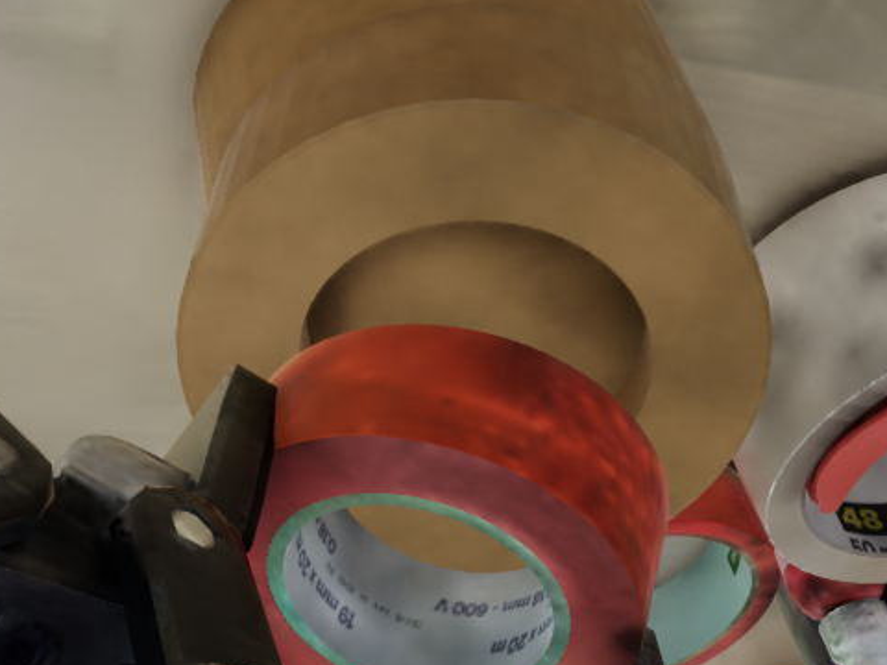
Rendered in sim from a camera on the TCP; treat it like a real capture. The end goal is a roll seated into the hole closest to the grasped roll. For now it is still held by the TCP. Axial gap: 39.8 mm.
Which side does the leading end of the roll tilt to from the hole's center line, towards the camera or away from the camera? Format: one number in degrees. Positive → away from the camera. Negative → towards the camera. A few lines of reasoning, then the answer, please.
Leading end at [455, 482]
10 mm back along its center line: [438, 542]
If it were straight, that would be at [454, 539]
The difference has a component of 5.1 px away from the camera
At about 6.2 px/mm, that's 5.1 / 6.2 = 0.8 mm
Its back end leans asin(0.8 / 10) = 5° that way, so its leading end points towards the camera
Answer: -5
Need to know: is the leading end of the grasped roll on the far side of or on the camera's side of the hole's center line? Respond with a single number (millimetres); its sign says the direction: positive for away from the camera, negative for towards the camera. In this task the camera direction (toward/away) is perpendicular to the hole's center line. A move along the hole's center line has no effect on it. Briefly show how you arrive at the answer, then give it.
Leading end at [455, 482], hole at [475, 368]
Gap along the axis ≈ 39.8 mm
Pushed straight in, it lands at [458, 302]
Its miss has a component of 66.2 px towards the camera
Scale that way ≈ 5.44 px/mm
Offset = 66.2 / 5.44 = 12.2 mm
Answer: -12.2
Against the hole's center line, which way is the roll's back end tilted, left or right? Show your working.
Leading end at [455, 482]
10 mm back along its center line: [438, 542]
If it were straight, that would be at [454, 539]
The difference has a component of 16.8 px left
At about 8.43 px/mm, that's 16.8 / 8.43 = 2.0 mm
Its back end leans asin(2.0 / 10) = 12° that way, so its leading end points right
Answer: Left
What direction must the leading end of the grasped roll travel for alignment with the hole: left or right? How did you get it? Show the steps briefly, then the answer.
Leading end at [455, 482], hole at [475, 368]
Gap along the axis ≈ 39.8 mm
Pushed straight in, it lands at [458, 302]
Its miss has a component of 17.5 px left
Scale that way ≈ 6.69 px/mm
Offset = 17.5 / 6.69 = 2.6 mm
Answer: Right
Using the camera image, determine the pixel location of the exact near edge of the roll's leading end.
[451, 317]
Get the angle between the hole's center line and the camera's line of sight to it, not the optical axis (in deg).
37°
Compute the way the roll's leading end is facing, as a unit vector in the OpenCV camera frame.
[0.18, -0.60, 0.78]
